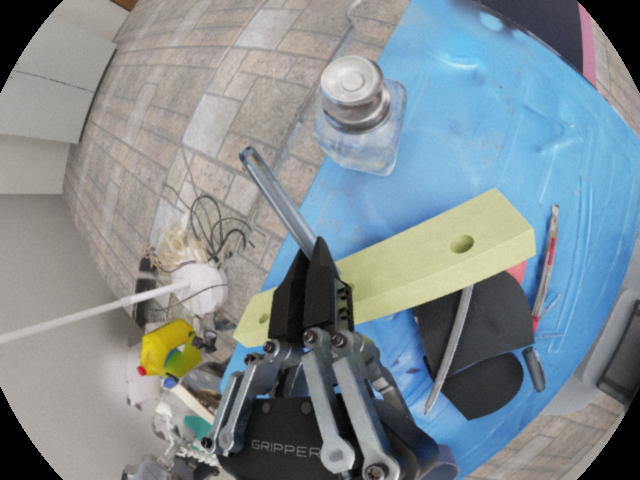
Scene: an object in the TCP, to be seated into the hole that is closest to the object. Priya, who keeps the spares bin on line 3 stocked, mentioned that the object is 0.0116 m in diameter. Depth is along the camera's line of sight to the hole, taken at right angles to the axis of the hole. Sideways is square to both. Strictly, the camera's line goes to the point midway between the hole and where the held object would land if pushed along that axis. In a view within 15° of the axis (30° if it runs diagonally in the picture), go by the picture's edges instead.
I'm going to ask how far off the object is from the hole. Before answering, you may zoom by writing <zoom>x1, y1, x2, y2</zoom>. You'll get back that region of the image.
<zoom>280, 220, 380, 320</zoom>
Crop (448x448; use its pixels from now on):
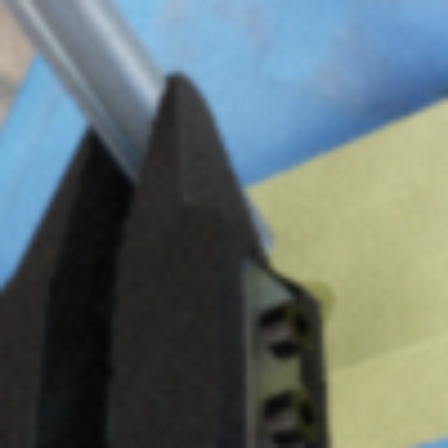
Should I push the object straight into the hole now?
Not yet. Tilt the object's rear end 5° left and 7° to the near side, pivoting on its leading end. Shift the object 4.2 mm to the near side. Then slide it straight in.
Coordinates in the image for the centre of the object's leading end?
(238, 258)
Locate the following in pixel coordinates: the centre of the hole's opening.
(291, 319)
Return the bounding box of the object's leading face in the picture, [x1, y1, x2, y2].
[202, 230, 275, 286]
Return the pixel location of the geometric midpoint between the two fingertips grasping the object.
(148, 87)
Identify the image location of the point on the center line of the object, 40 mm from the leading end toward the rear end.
(70, 18)
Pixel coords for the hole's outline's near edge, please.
(310, 341)
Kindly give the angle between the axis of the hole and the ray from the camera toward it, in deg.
54°
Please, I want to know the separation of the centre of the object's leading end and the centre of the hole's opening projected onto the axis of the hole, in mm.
10.5 mm
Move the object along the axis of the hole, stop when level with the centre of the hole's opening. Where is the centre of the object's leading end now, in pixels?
(280, 305)
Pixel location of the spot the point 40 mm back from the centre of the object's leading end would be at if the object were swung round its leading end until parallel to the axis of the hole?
(53, 41)
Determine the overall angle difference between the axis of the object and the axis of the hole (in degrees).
9°
